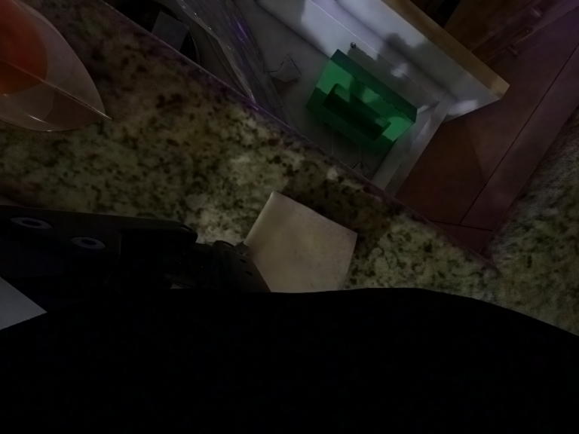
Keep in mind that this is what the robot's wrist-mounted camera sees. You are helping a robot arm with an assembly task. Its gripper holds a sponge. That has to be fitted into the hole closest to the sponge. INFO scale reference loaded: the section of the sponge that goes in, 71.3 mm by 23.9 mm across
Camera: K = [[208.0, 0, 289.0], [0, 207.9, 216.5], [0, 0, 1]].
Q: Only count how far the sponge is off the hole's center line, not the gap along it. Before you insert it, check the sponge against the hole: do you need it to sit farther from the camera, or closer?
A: Closer
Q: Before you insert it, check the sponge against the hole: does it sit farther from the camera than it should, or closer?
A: Farther
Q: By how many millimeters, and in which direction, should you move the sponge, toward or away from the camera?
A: 4.1 mm toward the camera
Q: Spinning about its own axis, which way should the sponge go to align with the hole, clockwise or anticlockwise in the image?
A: It should go clockwise.
